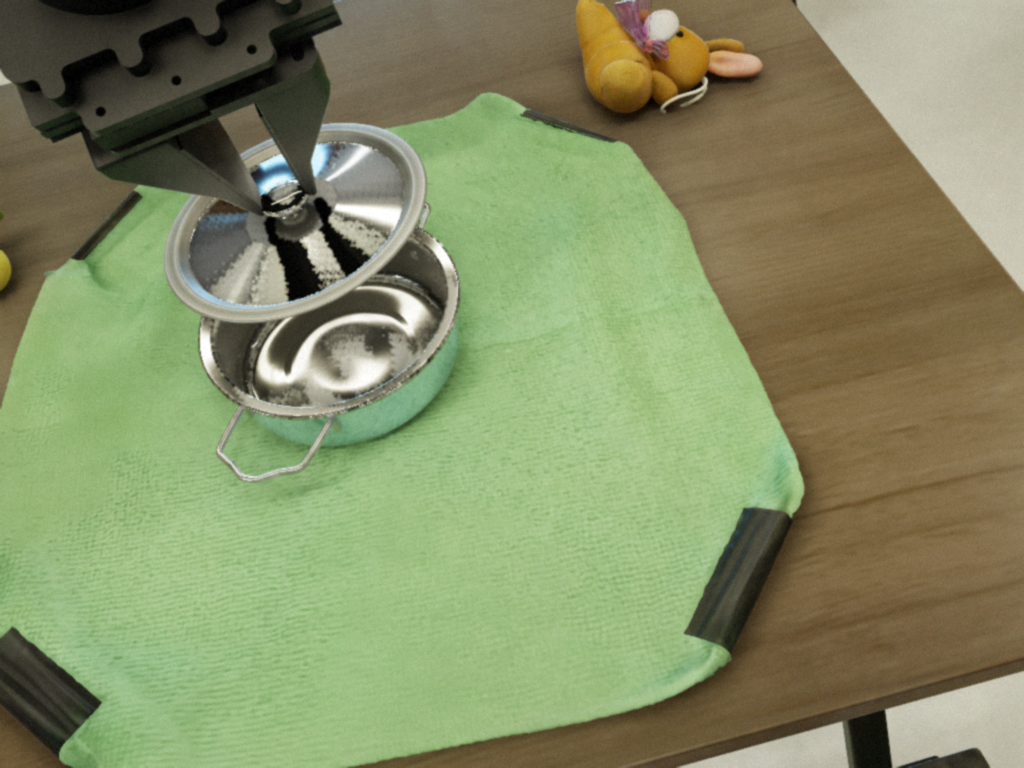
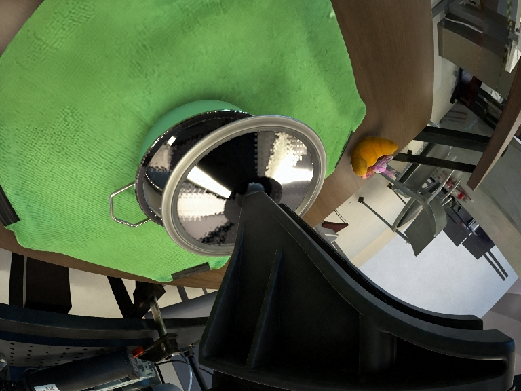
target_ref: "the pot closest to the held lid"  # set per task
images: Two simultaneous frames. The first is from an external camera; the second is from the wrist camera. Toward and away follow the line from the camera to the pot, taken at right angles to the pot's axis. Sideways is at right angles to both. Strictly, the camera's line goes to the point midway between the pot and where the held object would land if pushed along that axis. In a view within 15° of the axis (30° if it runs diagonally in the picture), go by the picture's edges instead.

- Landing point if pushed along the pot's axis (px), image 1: (321, 277)
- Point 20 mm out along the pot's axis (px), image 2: (224, 203)
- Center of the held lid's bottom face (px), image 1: (296, 219)
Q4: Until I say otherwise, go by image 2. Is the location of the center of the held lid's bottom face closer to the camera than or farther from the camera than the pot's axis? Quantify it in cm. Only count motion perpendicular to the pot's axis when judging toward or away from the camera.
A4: 0.61 cm closer
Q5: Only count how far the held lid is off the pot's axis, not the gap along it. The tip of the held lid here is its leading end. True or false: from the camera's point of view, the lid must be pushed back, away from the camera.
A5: True
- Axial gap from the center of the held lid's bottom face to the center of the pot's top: 3.01 cm
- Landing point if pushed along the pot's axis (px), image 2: (230, 163)
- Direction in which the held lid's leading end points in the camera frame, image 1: [0.22, 0.58, 0.78]
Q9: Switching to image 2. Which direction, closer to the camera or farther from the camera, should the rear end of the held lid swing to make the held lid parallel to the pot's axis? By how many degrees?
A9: 5° farther
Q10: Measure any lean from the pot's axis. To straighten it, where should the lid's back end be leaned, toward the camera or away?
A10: It should be leaned away from the camera.
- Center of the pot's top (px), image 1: (328, 306)
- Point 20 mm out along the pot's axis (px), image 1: (311, 269)
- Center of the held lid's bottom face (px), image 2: (250, 197)
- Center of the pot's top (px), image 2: (212, 181)
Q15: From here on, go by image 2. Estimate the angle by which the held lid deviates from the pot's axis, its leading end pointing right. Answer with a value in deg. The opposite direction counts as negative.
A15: 0
